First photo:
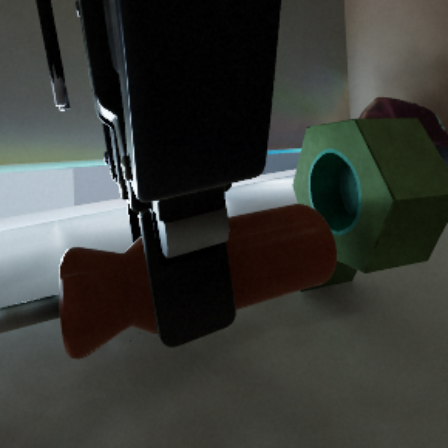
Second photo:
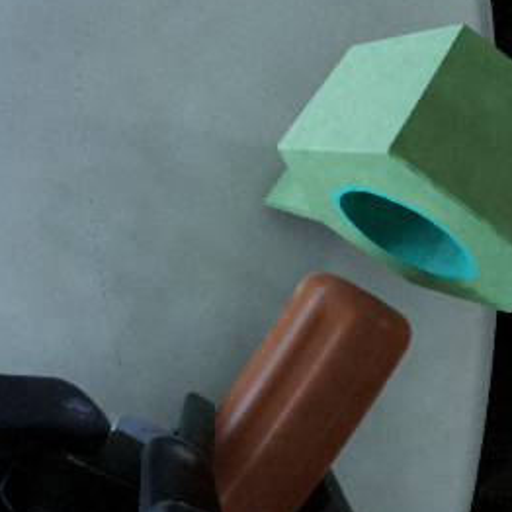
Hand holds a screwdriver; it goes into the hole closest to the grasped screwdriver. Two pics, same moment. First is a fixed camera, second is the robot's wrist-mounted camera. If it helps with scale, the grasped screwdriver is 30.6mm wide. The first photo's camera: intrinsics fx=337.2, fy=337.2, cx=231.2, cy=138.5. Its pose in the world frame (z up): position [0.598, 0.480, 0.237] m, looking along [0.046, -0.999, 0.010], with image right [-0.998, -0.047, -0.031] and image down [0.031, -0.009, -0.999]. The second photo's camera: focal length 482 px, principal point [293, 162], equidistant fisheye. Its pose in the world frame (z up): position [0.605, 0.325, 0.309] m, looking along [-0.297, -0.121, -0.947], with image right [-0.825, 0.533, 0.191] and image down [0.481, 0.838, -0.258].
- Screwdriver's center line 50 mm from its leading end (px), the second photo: [253, 465]
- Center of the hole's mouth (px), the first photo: [331, 191]
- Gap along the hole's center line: 11.6 mm
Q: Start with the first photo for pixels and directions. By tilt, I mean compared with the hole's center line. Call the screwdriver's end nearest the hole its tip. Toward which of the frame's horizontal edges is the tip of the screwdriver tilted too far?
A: Toward the top edge
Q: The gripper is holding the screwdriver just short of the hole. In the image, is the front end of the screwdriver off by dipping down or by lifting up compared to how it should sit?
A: up
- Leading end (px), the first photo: [316, 240]
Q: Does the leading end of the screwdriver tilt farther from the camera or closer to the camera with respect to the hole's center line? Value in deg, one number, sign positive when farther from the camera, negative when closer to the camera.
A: 1
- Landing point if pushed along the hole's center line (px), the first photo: [341, 237]
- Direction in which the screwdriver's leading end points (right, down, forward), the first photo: [0.92, -0.09, 0.38]
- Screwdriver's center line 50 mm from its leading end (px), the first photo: [191, 272]
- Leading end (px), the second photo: [365, 295]
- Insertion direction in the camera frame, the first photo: [0.94, -0.03, 0.34]
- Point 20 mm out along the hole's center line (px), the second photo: [353, 317]
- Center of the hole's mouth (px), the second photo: [402, 236]
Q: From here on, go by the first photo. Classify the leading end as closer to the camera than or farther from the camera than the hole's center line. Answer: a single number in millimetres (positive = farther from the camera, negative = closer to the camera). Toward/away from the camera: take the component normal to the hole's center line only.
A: -0.4
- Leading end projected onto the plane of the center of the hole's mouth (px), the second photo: [389, 256]
